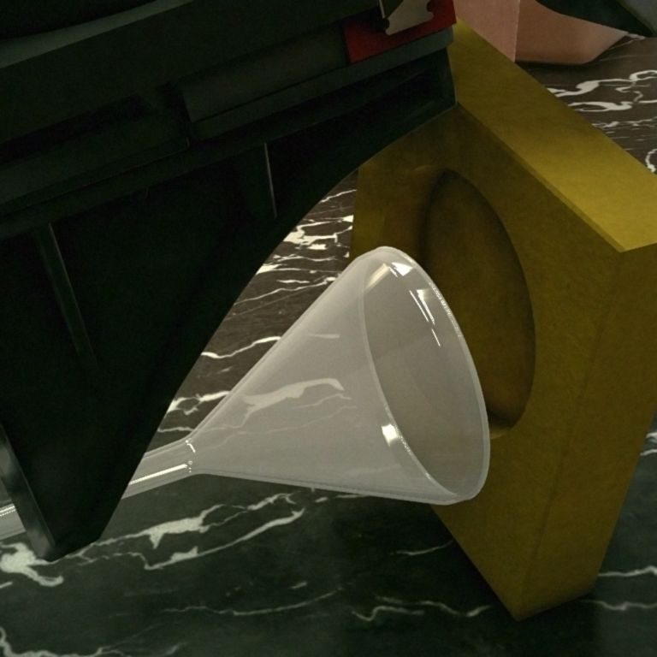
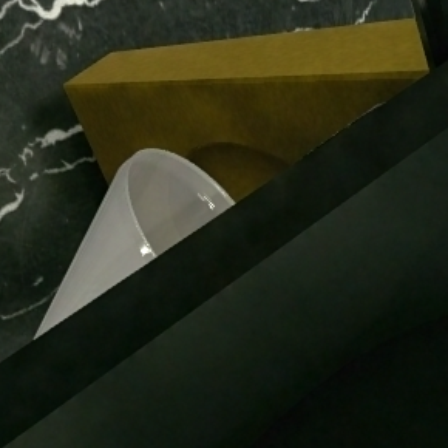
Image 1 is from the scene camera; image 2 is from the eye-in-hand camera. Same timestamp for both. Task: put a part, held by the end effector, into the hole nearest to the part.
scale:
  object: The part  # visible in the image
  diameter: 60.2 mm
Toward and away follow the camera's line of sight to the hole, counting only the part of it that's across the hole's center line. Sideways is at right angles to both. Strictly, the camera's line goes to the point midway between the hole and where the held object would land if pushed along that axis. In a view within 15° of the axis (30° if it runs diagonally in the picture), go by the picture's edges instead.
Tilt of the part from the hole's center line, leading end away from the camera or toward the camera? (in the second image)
toward

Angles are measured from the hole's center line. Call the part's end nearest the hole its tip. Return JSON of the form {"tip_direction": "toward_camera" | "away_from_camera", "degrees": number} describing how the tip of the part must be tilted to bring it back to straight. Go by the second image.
{"tip_direction": "away_from_camera", "degrees": 4}

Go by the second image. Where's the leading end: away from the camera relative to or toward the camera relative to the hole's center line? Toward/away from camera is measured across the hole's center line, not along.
away

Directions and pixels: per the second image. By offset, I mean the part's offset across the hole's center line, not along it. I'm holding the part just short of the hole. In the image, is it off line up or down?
up

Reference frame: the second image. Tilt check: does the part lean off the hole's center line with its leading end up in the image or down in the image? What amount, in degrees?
down, 6°

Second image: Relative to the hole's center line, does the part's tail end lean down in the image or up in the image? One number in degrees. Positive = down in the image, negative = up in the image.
-6
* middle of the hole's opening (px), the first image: (451, 303)
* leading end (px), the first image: (421, 373)
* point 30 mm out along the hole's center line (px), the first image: (329, 336)
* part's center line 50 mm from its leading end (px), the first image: (216, 447)
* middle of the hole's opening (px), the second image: (255, 244)
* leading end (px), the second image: (192, 241)
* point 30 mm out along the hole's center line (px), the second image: (184, 318)
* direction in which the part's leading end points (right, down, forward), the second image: [0.76, -0.58, 0.30]
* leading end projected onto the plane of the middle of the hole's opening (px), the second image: (203, 231)
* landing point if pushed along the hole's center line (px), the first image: (439, 368)
